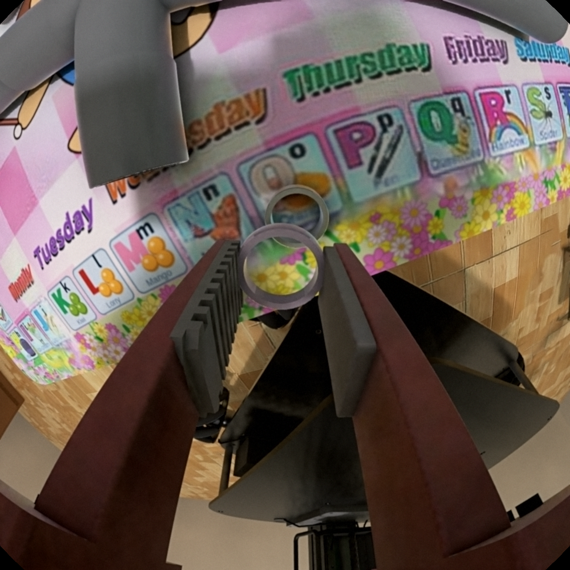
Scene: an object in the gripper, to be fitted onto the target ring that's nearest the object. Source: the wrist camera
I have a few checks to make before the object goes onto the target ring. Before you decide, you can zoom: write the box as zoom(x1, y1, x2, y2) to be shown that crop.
zoom(150, 160, 350, 360)
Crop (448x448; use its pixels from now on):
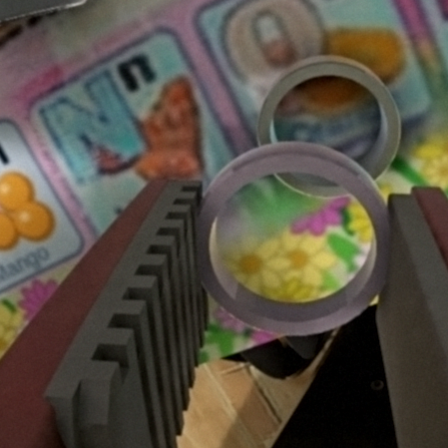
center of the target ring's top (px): [329, 132]
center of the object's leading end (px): [293, 234]
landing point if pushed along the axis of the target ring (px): [296, 158]
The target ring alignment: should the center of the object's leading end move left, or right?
right
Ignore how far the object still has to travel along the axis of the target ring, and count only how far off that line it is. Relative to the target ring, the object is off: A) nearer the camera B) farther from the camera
B
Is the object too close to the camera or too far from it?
Too far
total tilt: 1°
